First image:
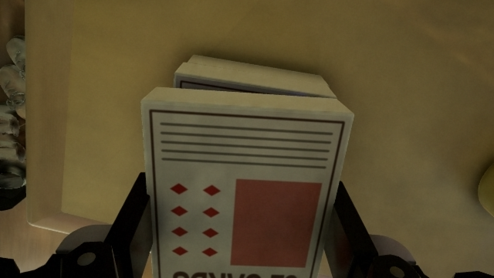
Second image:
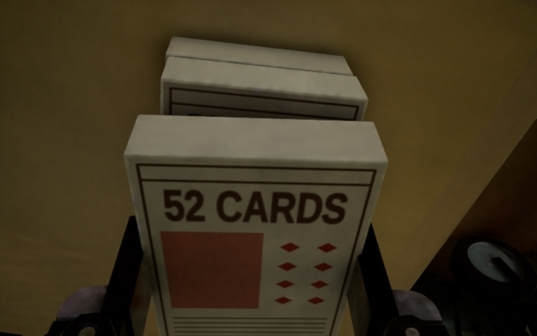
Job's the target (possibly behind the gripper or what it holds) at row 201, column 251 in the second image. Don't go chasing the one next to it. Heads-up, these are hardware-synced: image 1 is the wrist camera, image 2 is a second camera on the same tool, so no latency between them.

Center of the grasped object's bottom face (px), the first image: [239, 198]
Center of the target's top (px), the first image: [240, 179]
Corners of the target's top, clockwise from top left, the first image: [172, 71], [339, 97], [288, 256], [165, 242]
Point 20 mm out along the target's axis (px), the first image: [239, 208]
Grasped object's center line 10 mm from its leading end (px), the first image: [240, 213]
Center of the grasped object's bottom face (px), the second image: [252, 228]
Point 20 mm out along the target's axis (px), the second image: [252, 240]
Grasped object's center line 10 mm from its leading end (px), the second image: [252, 251]
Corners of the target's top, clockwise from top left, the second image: [158, 76], [370, 98], [315, 287], [160, 280]
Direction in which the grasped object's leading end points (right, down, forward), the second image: [-0.03, -0.64, 0.77]
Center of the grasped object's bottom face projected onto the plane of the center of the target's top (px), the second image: [251, 202]
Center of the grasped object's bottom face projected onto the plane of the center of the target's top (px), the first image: [240, 179]
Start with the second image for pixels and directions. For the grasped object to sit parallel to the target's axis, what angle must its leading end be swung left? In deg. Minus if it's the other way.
2
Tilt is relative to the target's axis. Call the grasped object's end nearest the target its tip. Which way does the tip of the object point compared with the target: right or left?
Right
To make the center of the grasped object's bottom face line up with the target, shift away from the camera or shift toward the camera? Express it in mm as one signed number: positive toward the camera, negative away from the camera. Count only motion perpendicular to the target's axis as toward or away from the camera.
0.3
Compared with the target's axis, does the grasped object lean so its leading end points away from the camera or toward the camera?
Toward
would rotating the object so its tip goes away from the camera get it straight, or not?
yes
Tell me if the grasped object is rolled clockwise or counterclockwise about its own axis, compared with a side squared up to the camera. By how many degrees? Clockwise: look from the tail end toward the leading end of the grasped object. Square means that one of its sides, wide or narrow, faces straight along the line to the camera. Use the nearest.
2° clockwise
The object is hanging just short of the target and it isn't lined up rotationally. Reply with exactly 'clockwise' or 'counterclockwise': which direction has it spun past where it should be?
counterclockwise
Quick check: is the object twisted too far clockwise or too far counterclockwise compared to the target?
counterclockwise
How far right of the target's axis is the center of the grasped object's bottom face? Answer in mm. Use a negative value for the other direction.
0.1
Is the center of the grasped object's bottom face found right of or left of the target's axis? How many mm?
0.1 mm right
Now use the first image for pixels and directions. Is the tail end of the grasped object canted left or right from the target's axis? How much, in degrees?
1° right
